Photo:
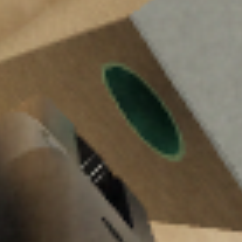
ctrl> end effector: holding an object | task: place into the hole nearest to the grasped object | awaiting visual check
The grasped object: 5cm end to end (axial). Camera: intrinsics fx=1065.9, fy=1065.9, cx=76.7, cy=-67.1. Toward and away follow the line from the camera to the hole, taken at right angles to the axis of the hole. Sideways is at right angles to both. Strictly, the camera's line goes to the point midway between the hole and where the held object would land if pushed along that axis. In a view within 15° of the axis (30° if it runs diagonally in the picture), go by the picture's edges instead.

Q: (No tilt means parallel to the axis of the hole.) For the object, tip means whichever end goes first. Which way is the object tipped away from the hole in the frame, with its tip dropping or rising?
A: rising
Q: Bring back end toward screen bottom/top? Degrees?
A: Toward screen top, 6.9°
